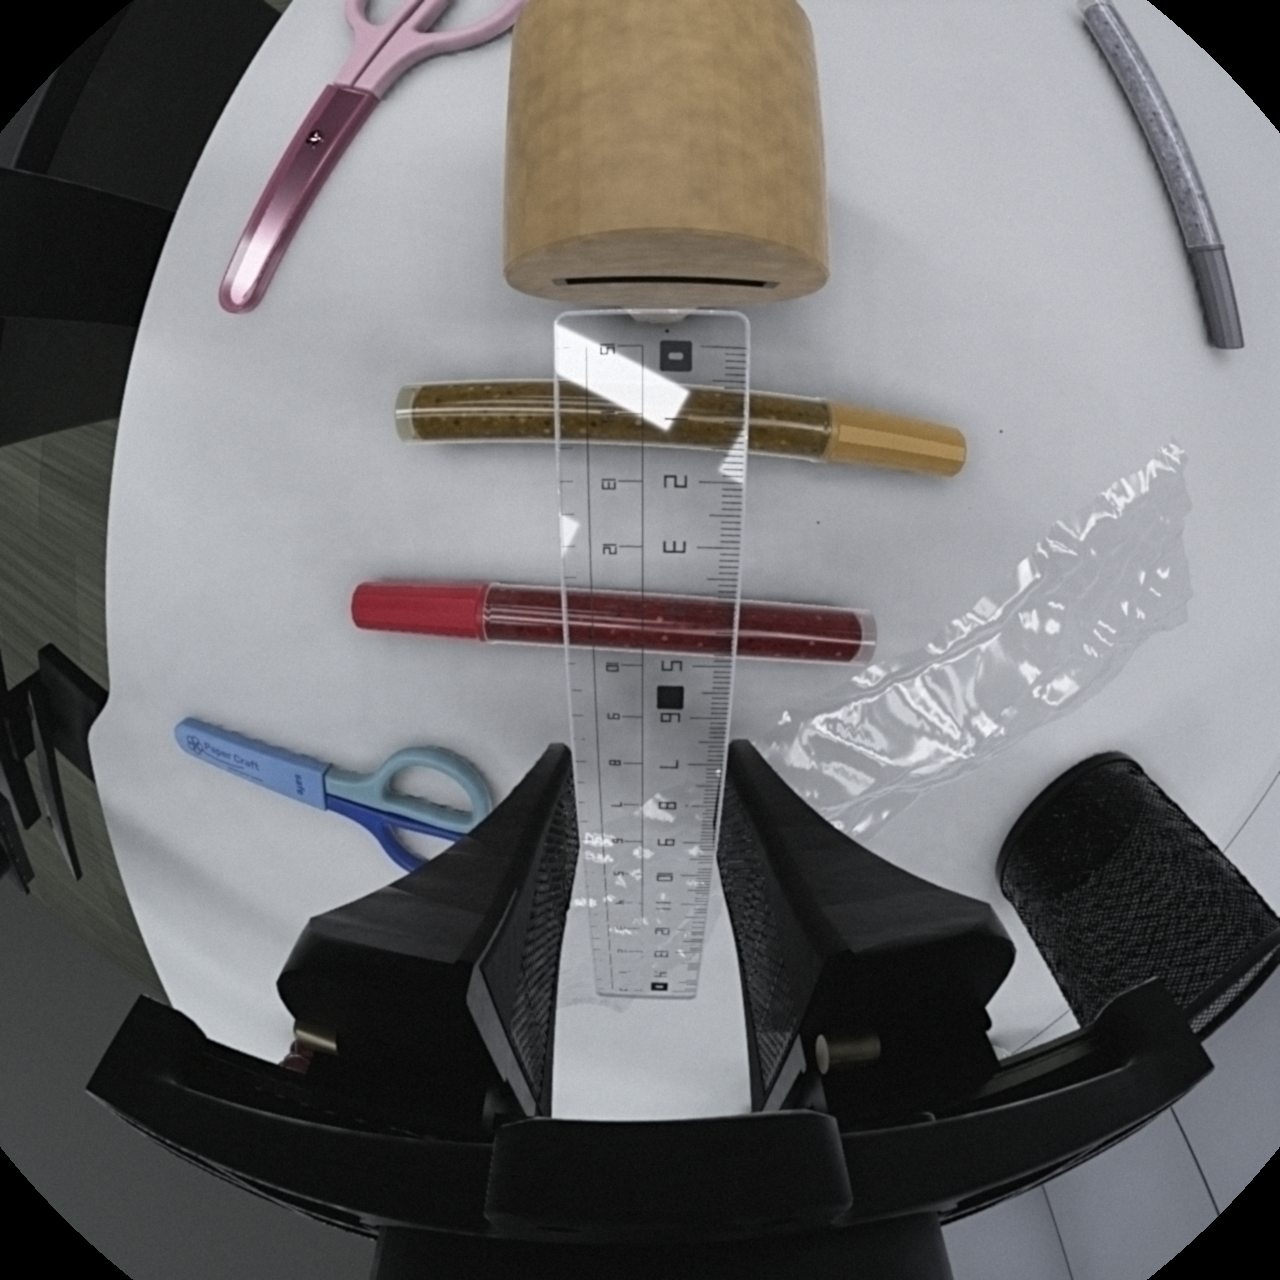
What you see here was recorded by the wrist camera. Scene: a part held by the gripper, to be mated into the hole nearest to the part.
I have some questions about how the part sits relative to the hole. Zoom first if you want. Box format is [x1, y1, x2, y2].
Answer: [270, 160, 980, 870]
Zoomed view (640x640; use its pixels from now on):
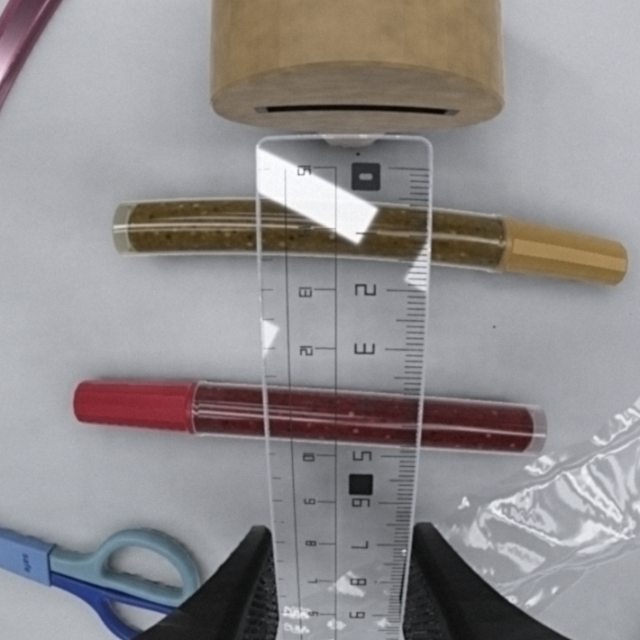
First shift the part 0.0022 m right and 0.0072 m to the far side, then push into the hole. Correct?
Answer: Not yet. Twist the part 3° clockwise, as seen from its back end. Then make that move, and guide it straight in.
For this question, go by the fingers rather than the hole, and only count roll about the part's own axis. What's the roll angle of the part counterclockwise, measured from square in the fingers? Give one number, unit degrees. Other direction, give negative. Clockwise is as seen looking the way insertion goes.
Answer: 3
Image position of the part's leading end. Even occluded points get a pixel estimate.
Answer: (343, 134)
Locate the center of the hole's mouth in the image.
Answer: (357, 107)
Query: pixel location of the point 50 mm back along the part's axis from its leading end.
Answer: (342, 425)
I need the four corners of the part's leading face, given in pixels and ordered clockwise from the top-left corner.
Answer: (257, 136), (430, 136), (429, 138), (259, 138)
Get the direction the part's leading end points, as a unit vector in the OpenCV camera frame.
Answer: [0.00, -0.91, -0.41]
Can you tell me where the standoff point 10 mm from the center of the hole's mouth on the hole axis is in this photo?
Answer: (357, 161)
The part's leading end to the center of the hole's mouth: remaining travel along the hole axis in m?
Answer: 0.0064 m
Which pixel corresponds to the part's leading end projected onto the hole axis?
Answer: (357, 142)
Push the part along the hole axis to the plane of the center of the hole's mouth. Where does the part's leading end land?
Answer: (343, 97)
